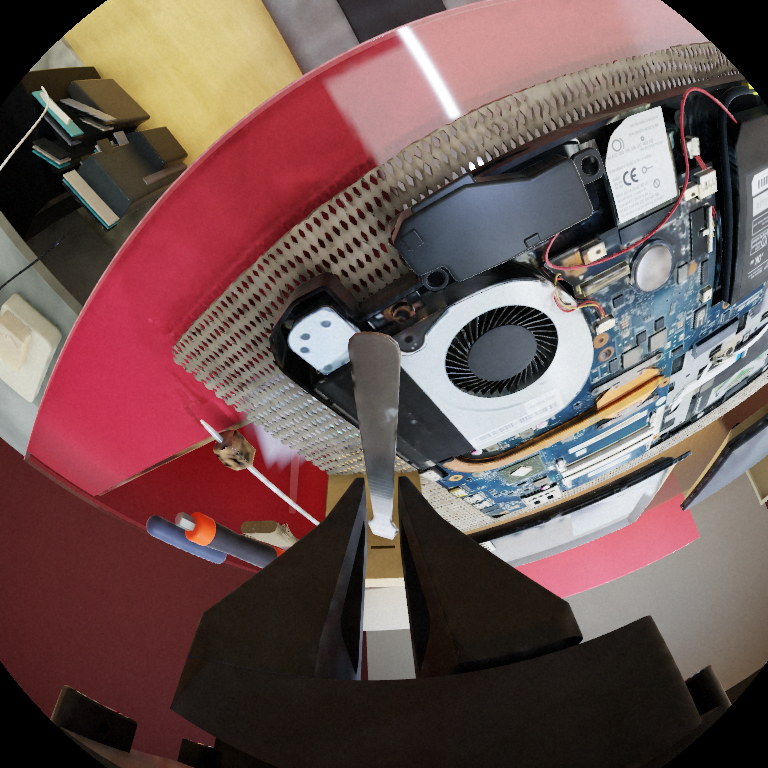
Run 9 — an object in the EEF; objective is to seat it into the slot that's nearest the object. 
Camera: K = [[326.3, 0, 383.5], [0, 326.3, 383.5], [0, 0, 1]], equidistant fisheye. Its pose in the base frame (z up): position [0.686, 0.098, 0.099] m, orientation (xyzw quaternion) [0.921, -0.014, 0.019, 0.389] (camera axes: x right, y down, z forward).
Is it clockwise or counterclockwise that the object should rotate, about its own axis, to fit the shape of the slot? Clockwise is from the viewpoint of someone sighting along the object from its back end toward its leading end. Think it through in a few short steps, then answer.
Across its leading end, its midline runs from (373, 534) to (393, 539)
Matched to the slot, that would run from (373, 536) to (393, 536)
So it's rolled about 18° clockwise
Final answer: Counterclockwise

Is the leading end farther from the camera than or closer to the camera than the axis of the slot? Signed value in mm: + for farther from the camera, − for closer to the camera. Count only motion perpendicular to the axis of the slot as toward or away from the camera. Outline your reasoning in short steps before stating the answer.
Leading end at (383, 536), slot at (382, 547)
Gap along the axis ≈ 19.8 mm
Pushed straight in, it lands at (383, 547)
Its miss has a component of 0.1 px farther from the camera
Scale that way ≈ 1.7 px/mm
Offset = 0.1 / 1.7 = 0.1 mm
Final answer: 0.1

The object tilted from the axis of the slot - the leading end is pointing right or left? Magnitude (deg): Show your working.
Leading end at (383, 536)
50 mm back along its center line: (380, 496)
If it were straight, that would be at (381, 495)
The difference has a component of 0.7 px left
At about 2.79 px/mm, that's 0.7 / 2.79 = 0.3 mm
Its back end leans asin(0.3 / 50) = 0° that way
Final answer: 0°

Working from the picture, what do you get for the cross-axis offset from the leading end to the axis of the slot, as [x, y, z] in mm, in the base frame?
[-0.6, 0.0, 0.1]

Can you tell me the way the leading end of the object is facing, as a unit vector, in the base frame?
[0.00, -1.00, 0.00]

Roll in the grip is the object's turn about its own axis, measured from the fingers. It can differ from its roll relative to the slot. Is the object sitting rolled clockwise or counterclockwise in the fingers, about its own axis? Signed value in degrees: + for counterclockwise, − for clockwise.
-18

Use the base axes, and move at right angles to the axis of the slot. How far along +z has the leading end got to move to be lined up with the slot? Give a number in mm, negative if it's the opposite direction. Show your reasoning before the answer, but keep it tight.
Move right ≈ -0.6 mm, along [1.00, 0.00, 0.00]
Move farther from the camera ≈ -0.1 mm, along [0.00, 0.00, -1.00]
z: -0.6 × 0.0 + -0.1 × -1.0 = 0.1 mm
Final answer: 0.1

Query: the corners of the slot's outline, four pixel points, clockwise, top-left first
(370, 546), (395, 545), (395, 548), (370, 548)

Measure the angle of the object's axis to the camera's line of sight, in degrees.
17°

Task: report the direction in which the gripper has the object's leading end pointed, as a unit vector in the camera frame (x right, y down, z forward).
[0.02, 0.69, 0.72]
